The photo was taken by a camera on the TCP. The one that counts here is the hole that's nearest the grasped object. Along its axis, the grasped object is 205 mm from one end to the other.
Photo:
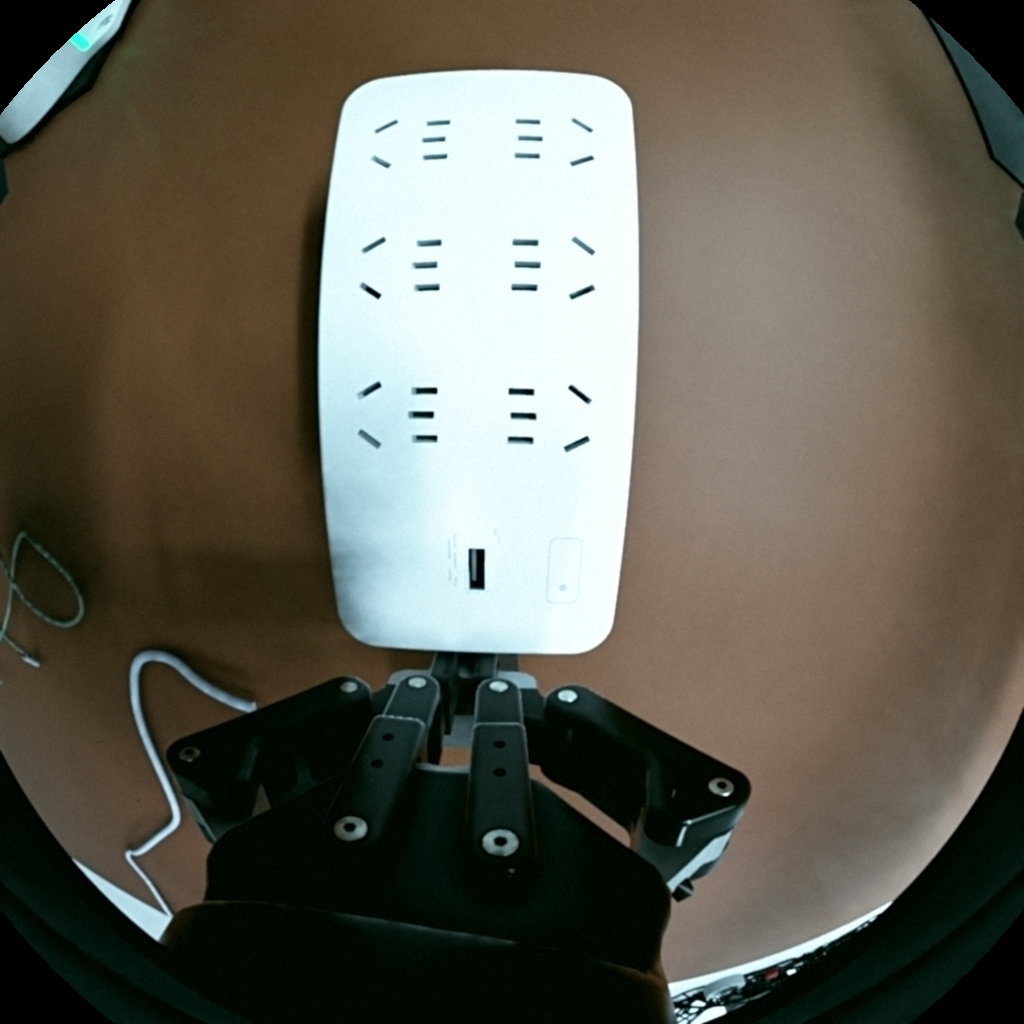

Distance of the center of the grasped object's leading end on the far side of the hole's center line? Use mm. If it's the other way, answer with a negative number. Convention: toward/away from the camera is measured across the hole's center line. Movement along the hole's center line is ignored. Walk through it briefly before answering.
Leading end at (469, 672), hole at (471, 694)
Gap along the axis ≈ 9.9 mm
Pushed straight in, it lands at (470, 693)
Its miss has a component of 0.2 px away from the camera
Scale that way ≈ 1.52 px/mm
Offset = 0.2 / 1.52 = 0.1 mm
So: 0.1
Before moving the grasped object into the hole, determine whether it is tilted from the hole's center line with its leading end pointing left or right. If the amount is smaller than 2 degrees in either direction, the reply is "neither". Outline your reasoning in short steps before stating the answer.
Leading end at (469, 672)
50 mm back along its center line: (467, 544)
If it were straight, that would be at (465, 541)
The difference has a component of 1.6 px right
At about 3.11 px/mm, that's 1.6 / 3.11 = 0.5 mm
Its tail end leans asin(0.5 / 50) = 1° that way, so its leading end points left
So: neither
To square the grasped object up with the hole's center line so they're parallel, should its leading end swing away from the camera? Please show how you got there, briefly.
If it were straight, the grasped object would be seen about 57° from end-on
It's seen about 53° from end-on
Its tail end leans 57 - 53 = 4° towards the camera, so its leading end points away from the camera
So: No
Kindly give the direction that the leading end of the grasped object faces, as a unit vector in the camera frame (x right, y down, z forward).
[-0.03, 0.96, 0.28]
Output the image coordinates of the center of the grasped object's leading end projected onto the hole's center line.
(470, 672)
